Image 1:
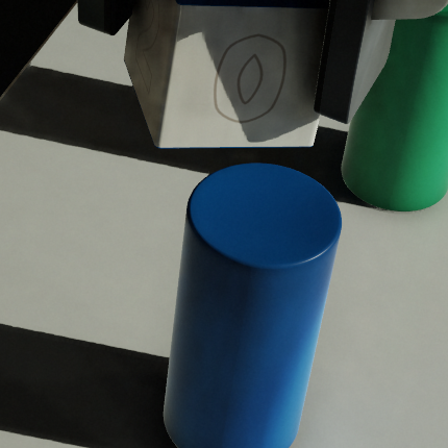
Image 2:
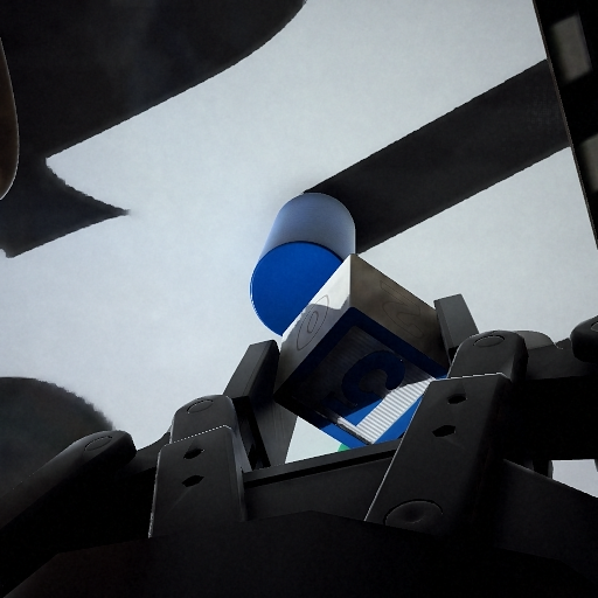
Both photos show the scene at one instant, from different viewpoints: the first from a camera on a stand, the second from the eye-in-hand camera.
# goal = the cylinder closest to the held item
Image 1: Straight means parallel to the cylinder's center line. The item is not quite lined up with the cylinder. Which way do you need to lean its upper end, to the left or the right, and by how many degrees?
To the left, 3°
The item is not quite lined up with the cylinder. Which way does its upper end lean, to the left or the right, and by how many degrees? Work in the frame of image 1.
To the right, 3°
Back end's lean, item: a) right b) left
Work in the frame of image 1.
a
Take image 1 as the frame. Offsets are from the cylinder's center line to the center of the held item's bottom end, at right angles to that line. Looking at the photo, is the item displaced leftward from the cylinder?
Yes
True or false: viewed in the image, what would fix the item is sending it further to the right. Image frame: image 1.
True
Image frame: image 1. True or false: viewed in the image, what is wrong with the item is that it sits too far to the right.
False
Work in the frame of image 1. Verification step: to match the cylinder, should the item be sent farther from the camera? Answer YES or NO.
NO
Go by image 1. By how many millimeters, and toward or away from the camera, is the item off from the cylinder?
12 mm away from the camera.
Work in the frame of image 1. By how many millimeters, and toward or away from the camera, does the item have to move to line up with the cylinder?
12 mm toward the camera.
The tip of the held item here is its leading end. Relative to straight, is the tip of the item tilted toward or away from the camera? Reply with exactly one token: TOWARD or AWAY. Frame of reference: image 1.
TOWARD
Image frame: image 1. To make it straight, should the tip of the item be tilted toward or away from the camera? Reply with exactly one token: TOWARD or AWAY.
AWAY
